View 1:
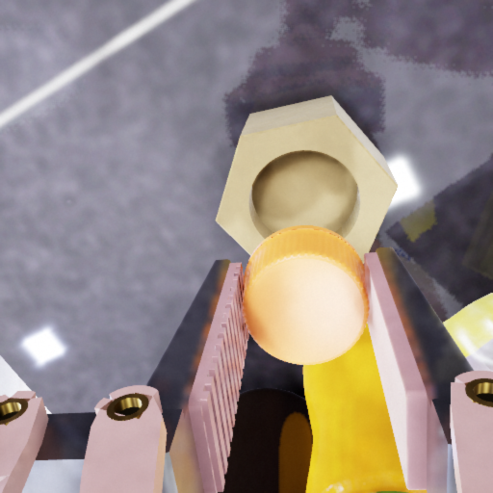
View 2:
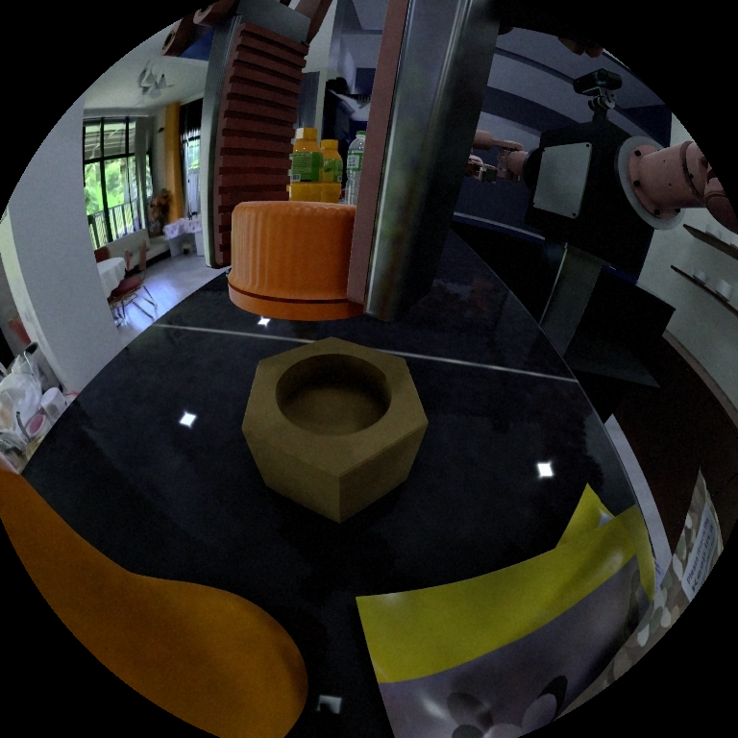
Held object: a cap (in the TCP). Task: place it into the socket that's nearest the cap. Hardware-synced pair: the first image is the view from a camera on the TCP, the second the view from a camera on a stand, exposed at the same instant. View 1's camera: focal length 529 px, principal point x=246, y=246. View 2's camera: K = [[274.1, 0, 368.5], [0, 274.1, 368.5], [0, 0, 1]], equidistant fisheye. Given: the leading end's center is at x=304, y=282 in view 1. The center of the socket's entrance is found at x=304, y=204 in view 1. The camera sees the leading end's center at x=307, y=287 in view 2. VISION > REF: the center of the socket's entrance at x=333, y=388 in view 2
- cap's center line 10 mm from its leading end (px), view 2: x=310, y=240

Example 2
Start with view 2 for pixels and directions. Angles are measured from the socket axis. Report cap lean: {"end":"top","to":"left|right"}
{"end":"top","to":"right"}

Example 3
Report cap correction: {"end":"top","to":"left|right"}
{"end":"top","to":"left"}
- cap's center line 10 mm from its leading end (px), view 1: x=304, y=298

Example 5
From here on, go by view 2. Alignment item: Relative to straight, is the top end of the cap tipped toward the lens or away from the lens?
The top end is tipped 4° away from the lens.

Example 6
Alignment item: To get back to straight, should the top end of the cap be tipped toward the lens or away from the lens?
The top end should be tipped 4° toward the lens.

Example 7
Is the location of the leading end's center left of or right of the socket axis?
left

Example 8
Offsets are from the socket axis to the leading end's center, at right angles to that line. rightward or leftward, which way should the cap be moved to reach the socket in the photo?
rightward

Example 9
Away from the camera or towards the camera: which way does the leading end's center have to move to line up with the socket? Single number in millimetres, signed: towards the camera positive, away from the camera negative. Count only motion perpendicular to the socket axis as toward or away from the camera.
-6.8

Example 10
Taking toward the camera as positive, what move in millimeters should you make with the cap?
-6.8 mm
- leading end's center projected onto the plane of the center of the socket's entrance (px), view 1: x=304, y=230
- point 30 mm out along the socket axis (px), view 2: x=334, y=294
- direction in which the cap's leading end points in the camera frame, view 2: [-0.14, 0.82, 0.56]
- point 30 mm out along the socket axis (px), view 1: x=304, y=244
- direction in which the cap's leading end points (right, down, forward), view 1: [0.10, -0.34, 0.94]
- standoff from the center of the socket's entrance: 34.5 mm
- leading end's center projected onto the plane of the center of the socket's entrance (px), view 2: x=313, y=405
